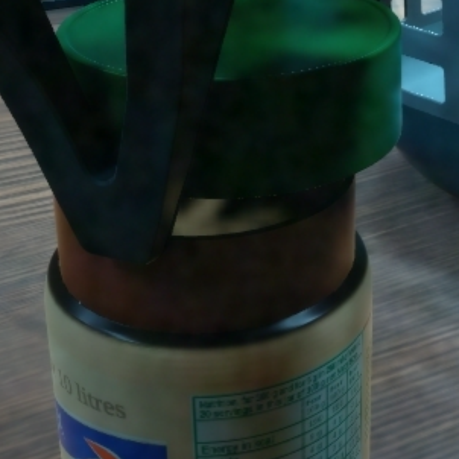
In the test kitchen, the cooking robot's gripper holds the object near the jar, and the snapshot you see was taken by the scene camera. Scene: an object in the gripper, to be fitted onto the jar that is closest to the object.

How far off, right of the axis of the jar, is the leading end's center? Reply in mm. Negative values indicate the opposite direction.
5.8
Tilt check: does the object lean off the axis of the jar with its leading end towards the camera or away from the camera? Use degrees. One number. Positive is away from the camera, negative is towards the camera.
-0.7
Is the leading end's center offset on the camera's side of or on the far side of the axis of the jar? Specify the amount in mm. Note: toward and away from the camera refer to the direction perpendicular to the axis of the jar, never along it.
Far side, 2.7 mm
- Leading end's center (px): (234, 124)
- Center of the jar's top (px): (206, 165)
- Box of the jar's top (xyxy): [52, 108, 354, 240]
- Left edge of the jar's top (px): (51, 173)
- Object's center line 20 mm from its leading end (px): (230, 27)
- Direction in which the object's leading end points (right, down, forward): [0.01, 0.93, 0.36]
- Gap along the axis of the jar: 7.4 mm
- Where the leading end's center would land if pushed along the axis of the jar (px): (235, 158)
